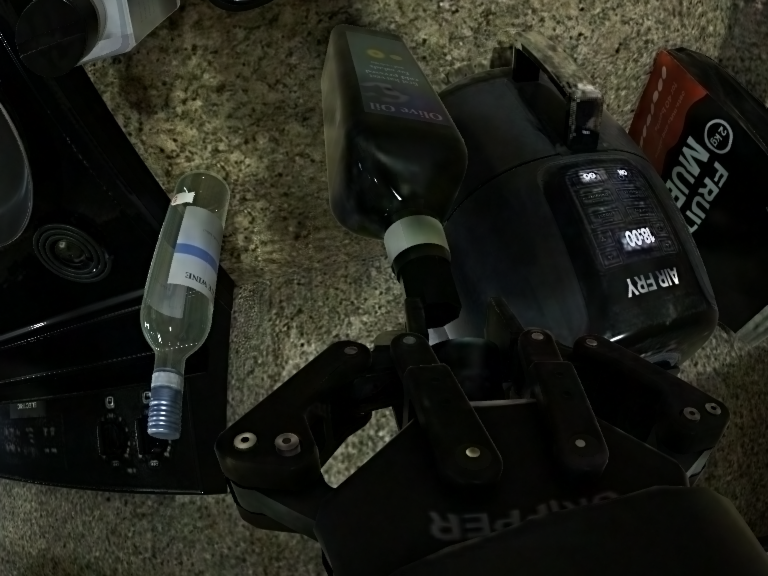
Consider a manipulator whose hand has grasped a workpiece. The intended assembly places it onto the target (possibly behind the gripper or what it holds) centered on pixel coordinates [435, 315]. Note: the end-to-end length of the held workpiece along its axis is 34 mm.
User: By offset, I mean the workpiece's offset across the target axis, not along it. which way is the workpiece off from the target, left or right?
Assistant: right
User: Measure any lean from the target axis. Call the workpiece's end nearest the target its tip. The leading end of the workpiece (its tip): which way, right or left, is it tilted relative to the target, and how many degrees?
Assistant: Right, 9°
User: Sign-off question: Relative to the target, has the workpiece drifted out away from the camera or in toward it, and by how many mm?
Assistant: In toward the camera, 12.8 mm
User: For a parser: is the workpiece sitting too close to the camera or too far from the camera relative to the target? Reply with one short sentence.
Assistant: It is too close to the camera.
